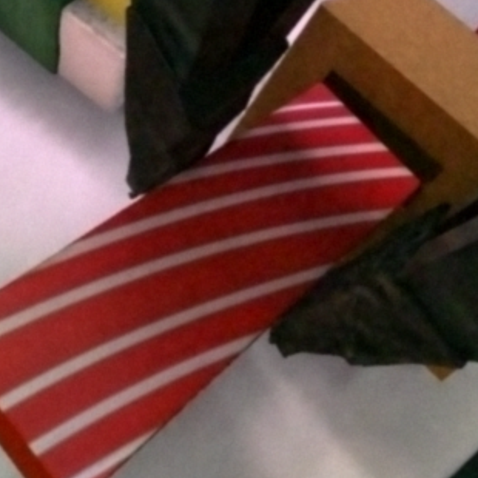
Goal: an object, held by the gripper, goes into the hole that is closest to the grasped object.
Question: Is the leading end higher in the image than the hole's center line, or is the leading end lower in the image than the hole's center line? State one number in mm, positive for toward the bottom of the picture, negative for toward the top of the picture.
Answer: 0.5
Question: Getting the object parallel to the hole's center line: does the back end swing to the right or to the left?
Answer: right
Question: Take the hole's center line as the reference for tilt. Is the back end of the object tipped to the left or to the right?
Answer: left
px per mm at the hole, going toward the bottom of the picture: 5.2
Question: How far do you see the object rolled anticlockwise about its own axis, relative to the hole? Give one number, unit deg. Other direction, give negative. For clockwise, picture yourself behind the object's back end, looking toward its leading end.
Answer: -1
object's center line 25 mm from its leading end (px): [272, 212]
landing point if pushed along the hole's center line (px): [363, 142]
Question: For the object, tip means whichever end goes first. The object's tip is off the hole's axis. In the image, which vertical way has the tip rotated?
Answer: Up
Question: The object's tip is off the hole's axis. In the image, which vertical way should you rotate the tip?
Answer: Down
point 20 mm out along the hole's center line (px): [320, 176]
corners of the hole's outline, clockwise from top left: [331, 68], [445, 168], [402, 211], [297, 115]
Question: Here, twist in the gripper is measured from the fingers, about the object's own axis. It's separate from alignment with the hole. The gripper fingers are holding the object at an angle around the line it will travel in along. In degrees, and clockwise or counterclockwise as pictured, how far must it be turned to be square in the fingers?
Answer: 4 degrees, clockwise
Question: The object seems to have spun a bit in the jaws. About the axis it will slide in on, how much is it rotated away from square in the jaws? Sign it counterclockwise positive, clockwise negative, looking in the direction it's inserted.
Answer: 4°
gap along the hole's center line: 2.7 mm
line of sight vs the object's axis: 42°
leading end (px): [357, 146]
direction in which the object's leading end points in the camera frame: [0.66, -0.42, 0.62]
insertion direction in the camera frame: [0.54, -0.29, 0.79]
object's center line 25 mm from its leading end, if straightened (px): [294, 194]
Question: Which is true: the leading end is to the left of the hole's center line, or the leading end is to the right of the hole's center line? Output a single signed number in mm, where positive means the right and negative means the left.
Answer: -0.7
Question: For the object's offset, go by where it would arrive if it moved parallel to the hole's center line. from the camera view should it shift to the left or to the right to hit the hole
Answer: to the right
